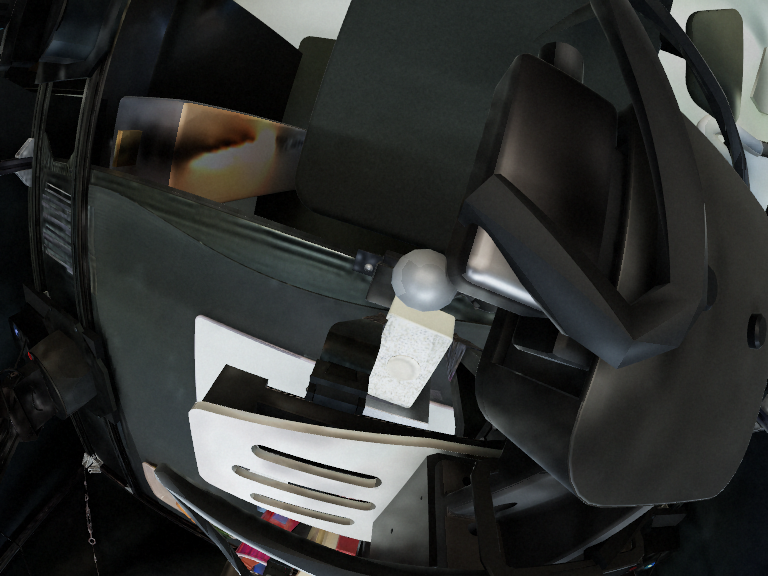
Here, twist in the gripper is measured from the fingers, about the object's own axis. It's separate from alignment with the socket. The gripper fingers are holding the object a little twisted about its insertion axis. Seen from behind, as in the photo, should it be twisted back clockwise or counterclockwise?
Counterclockwise
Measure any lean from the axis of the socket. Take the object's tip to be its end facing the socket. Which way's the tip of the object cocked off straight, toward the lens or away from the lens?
Away
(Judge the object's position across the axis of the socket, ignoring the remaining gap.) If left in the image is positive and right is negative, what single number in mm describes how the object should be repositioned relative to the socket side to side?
+11.7 mm
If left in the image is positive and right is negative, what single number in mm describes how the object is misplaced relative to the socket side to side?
-11.7 mm
